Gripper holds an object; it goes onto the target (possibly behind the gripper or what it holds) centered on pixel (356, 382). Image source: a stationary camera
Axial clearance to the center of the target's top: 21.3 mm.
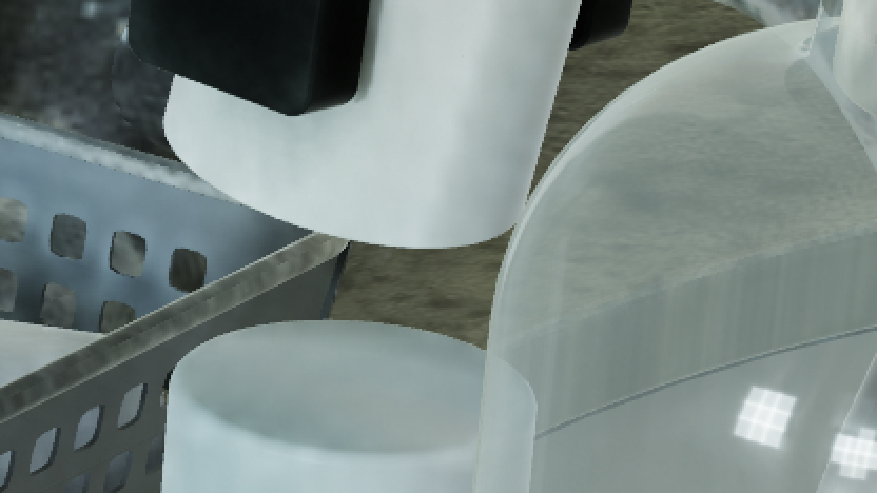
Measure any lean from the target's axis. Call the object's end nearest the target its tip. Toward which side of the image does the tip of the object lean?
Left

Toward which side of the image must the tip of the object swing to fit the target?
Right

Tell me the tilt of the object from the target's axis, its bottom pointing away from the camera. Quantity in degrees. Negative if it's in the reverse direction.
3

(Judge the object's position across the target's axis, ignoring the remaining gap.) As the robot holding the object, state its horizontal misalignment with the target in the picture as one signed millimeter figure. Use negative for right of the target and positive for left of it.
+3 mm

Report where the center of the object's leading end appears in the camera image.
(344, 163)

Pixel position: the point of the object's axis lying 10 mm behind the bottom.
(370, 64)

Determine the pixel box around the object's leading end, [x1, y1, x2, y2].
[163, 81, 523, 249]

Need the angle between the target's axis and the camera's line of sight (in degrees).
69

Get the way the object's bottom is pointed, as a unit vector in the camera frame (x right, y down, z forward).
[-0.22, 0.88, 0.43]

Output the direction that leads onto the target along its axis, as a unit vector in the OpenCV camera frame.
[-0.07, 0.92, 0.38]

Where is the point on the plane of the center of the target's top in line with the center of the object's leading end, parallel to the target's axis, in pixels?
(327, 378)
